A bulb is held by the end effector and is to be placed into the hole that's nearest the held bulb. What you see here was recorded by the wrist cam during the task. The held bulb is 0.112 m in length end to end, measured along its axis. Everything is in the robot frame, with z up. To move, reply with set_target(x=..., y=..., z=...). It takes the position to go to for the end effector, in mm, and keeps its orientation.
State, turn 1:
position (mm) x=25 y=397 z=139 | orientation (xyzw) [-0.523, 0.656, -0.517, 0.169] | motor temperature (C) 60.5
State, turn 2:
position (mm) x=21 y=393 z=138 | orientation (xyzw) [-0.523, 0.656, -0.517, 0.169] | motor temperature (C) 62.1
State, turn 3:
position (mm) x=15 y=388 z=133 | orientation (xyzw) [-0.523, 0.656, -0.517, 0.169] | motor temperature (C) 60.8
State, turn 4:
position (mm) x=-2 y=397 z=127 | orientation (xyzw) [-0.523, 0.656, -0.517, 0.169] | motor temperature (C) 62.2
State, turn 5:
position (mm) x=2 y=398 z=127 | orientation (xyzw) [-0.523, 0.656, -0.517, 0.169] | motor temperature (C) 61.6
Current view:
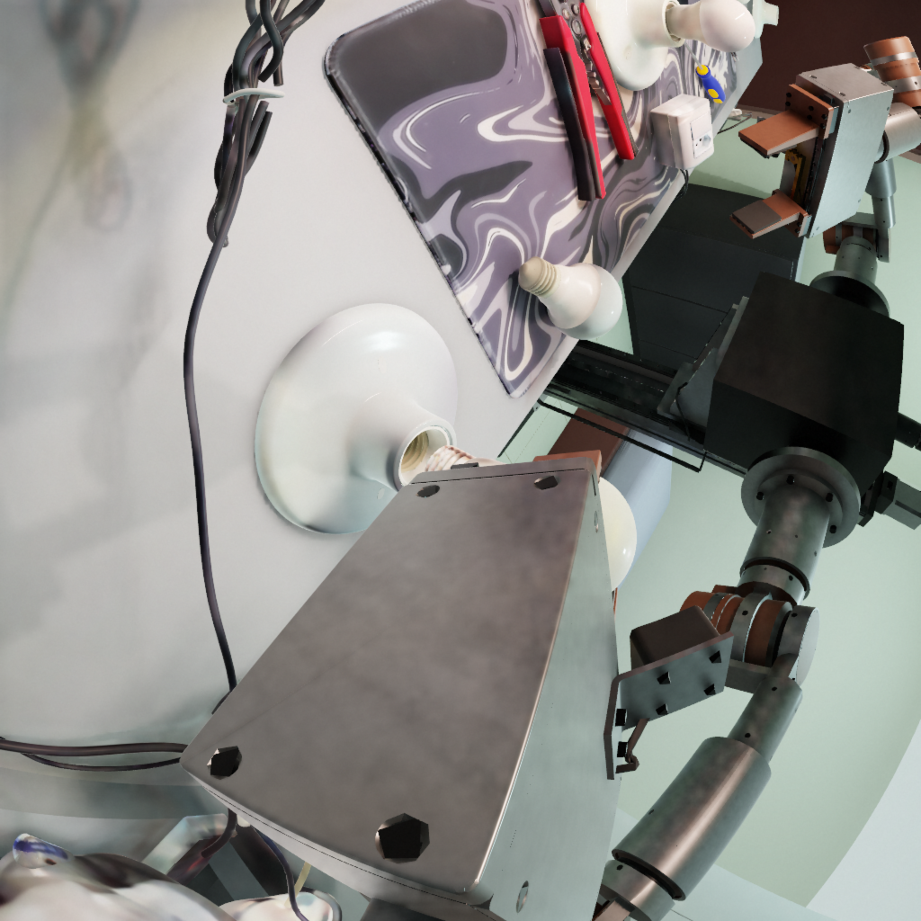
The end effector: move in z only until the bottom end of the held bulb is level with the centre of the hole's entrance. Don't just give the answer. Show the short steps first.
Now at x=2 y=398 z=127
Move by x=0 y=0 z=-3
x: 2 + 0 = 2
y: 398 + 0 = 398
z: 127 - 3 = 124
Final answer: set_target(x=2, y=398, z=124)
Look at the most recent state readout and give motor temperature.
61.6 C
